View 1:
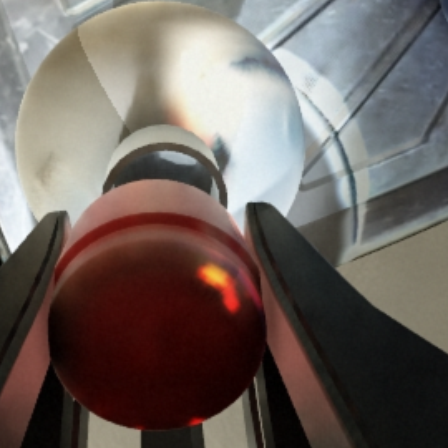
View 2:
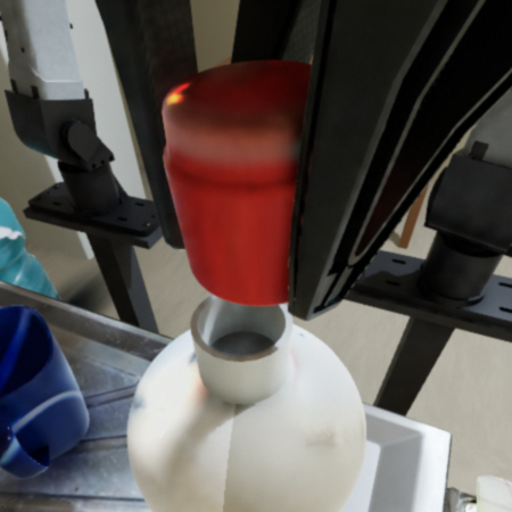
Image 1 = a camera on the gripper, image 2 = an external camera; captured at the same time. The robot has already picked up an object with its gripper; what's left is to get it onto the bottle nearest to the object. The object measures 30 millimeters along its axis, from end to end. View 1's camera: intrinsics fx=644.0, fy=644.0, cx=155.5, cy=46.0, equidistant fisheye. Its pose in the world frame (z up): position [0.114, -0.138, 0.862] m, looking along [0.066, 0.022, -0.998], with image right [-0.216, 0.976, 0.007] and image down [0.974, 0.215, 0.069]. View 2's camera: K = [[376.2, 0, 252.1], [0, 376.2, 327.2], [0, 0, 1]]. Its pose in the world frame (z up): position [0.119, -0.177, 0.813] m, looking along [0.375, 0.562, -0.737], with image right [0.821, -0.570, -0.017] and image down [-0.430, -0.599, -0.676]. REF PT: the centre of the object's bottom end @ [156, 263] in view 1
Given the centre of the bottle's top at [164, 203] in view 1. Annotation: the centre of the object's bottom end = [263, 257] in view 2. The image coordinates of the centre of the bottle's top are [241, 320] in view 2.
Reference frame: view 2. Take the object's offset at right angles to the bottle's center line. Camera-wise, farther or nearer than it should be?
Farther
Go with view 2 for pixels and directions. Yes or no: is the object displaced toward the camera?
No
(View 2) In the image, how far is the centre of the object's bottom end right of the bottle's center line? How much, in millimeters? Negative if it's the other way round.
5
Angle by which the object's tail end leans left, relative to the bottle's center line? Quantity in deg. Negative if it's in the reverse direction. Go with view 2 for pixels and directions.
3
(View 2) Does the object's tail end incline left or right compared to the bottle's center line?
left
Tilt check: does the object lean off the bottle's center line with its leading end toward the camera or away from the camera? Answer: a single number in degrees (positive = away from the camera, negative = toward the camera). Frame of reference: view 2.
3
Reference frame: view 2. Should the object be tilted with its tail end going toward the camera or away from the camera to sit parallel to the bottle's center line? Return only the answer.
away
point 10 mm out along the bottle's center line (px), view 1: [165, 222]
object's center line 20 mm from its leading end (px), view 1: [156, 314]
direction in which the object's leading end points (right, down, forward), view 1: [-0.01, 0.01, 1.00]
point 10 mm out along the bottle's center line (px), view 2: [239, 286]
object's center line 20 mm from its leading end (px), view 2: [257, 156]
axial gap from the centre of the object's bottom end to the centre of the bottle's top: 15 mm
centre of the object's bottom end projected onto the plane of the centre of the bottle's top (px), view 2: [262, 311]
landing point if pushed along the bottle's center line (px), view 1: [155, 231]
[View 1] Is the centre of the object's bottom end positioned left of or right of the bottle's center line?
left
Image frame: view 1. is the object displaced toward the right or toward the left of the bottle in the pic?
toward the left
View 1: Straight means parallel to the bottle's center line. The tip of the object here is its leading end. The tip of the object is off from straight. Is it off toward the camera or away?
away
